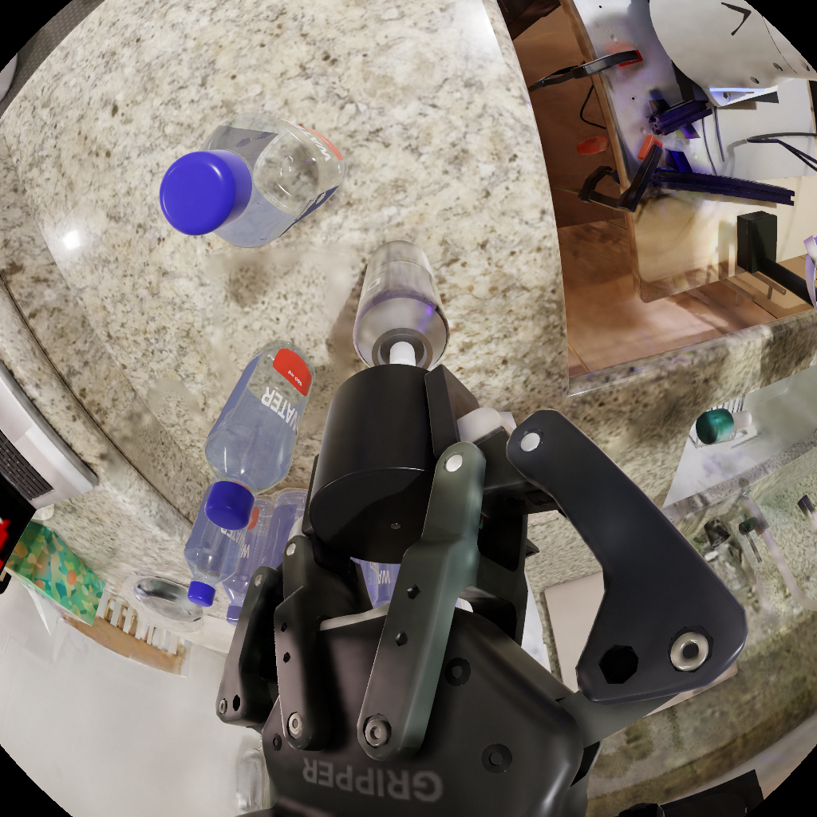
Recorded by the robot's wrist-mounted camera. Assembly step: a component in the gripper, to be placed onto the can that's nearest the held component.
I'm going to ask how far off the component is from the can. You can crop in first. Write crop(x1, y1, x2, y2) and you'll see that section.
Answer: crop(290, 260, 520, 490)
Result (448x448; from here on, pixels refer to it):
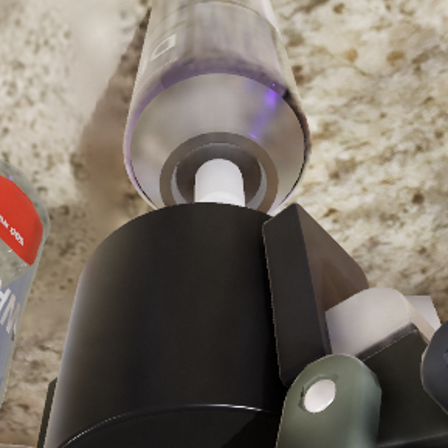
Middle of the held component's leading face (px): (205, 313)
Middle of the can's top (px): (220, 215)
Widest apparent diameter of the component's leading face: 260 px
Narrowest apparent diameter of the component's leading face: 199 px
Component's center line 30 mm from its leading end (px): (205, 430)
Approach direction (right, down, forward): [-0.04, -0.63, 0.78]
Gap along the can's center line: 33.7 mm
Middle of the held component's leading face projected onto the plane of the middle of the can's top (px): (204, 218)
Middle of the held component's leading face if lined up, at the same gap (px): (224, 309)

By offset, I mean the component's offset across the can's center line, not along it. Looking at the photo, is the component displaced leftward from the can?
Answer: Yes

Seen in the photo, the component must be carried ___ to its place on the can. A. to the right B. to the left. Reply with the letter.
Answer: A

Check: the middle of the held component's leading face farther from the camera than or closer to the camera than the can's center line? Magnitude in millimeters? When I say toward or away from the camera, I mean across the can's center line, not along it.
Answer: Farther, 0.7 mm
